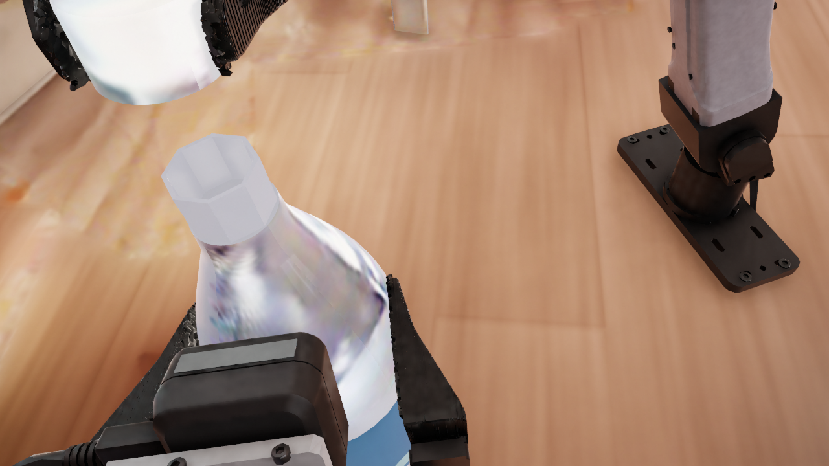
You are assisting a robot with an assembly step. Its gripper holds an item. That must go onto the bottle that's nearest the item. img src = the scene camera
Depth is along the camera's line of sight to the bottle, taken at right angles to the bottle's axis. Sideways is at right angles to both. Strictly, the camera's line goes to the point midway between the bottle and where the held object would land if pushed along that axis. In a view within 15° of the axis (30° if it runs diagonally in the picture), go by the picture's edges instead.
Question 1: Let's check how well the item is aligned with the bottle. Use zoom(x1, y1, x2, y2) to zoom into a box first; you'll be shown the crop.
zoom(0, 0, 350, 350)
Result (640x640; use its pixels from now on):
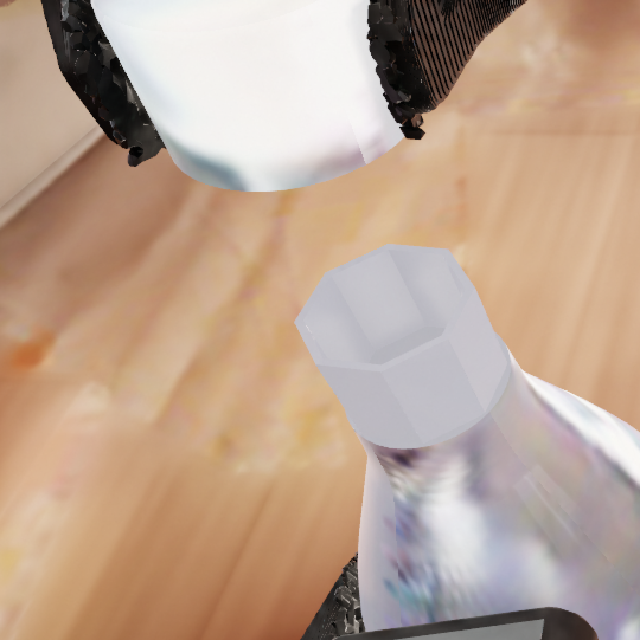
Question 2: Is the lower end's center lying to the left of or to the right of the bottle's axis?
Right
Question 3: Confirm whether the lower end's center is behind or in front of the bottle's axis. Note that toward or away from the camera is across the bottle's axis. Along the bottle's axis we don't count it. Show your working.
Lower end at (299, 121), bottle at (386, 304)
Gap along the axis ≈ 34.0 mm
Pushed straight on, it lands at (387, 290)
Its miss has a component of 12.3 px away from the viewer
Scale that way ≈ 4.01 px/mm
Offset = 12.3 / 4.01 = 3.1 mm
Answer: Behind
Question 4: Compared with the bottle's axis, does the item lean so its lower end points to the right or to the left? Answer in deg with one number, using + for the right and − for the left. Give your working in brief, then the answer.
Lower end at (299, 121)
10 mm back along its center line: (272, 56)
If it were straight, that would be at (266, 59)
The difference has a component of 6.1 px to the right
At about 7.76 px/mm, that's 6.1 / 7.76 = 0.8 mm
Its top leans asin(0.8 / 10) = 5° that way, so its lower end points to the left
Answer: -5
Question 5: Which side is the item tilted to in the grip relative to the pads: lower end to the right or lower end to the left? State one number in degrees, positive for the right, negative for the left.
0
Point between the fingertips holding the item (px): (257, 100)
